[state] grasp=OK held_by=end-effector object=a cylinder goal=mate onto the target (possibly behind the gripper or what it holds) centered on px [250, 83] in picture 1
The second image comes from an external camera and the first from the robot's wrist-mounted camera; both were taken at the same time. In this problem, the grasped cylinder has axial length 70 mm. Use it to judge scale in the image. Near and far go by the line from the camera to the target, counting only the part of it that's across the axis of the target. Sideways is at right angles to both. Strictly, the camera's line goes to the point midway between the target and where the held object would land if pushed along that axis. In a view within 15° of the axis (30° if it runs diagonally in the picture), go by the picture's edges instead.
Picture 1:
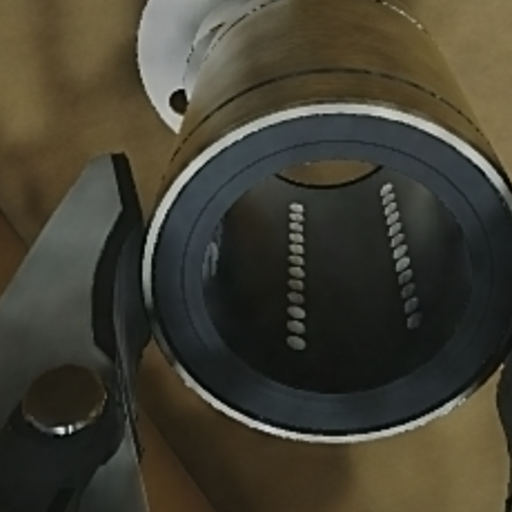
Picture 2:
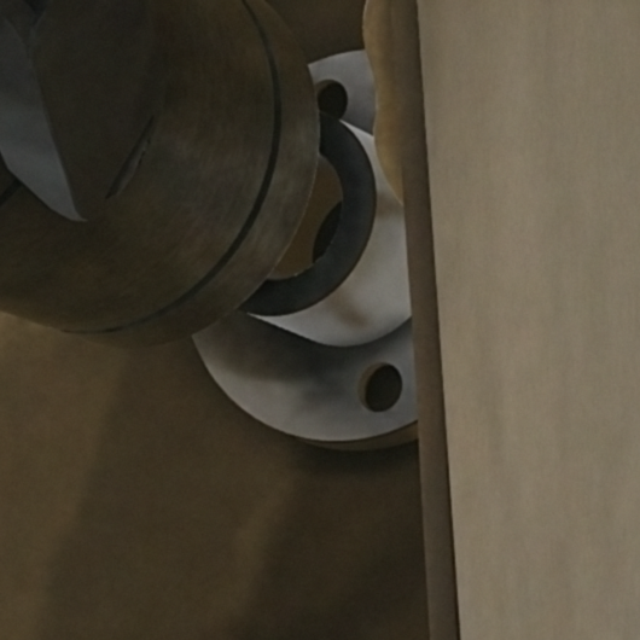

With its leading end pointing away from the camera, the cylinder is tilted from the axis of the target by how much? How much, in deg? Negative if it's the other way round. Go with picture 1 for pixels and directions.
1
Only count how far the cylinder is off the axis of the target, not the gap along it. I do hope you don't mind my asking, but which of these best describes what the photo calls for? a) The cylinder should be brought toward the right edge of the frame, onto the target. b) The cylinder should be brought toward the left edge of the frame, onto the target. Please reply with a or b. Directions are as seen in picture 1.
b
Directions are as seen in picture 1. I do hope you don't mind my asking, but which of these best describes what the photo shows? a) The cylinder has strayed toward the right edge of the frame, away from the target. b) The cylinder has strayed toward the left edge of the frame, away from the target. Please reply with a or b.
a
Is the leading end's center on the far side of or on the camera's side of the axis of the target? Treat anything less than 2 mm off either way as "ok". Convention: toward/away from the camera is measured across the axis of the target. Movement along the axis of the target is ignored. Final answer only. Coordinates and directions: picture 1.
ok
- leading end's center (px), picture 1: (323, 104)
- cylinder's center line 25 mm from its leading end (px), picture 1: (326, 152)
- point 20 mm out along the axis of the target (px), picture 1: (245, 117)
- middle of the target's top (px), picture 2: (279, 210)
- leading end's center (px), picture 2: (151, 157)
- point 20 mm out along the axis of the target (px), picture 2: (203, 175)
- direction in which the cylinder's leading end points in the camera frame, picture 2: [0.50, 0.16, 0.85]
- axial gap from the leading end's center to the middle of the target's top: 10 mm
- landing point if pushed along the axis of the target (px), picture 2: (190, 175)
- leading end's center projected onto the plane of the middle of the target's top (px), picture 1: (321, 87)
